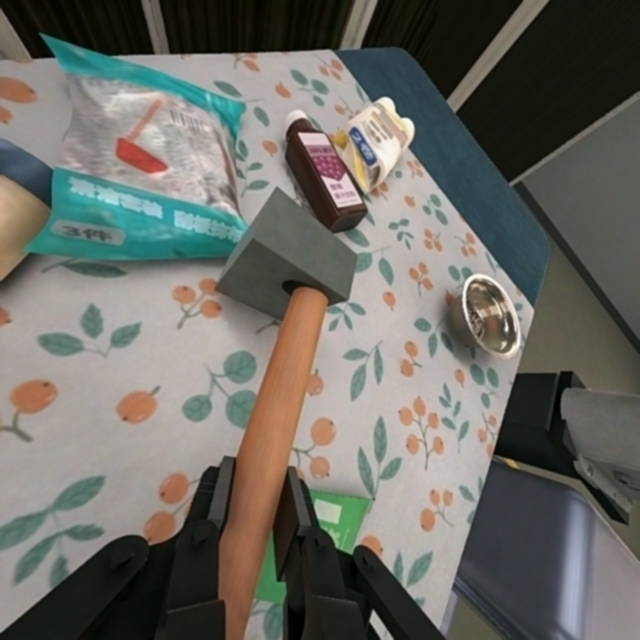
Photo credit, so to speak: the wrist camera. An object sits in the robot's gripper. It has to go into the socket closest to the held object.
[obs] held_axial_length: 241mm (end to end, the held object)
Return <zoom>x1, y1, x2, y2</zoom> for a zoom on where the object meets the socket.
<zoom>220, 230, 420, 430</zoom>
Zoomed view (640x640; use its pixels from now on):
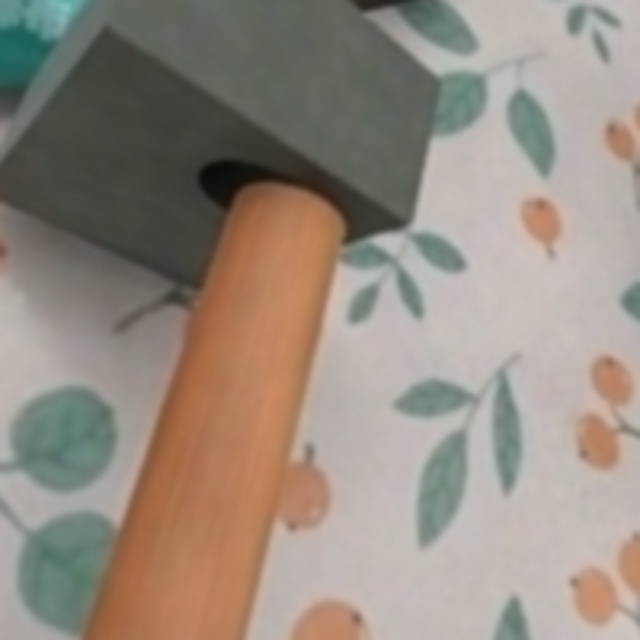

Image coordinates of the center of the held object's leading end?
(291, 213)

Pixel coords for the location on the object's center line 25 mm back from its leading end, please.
(261, 312)

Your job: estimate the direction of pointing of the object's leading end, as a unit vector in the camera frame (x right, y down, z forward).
[0.23, -0.89, 0.39]

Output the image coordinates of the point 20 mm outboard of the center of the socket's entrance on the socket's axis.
(233, 273)

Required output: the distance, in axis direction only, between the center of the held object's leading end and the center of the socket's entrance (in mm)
1.9

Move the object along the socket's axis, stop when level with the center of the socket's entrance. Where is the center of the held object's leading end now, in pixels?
(293, 206)

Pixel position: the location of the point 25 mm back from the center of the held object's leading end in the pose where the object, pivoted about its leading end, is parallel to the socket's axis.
(262, 313)

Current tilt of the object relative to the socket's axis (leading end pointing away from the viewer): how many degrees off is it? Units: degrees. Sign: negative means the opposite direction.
1.9

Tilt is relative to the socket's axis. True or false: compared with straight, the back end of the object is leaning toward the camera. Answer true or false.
true
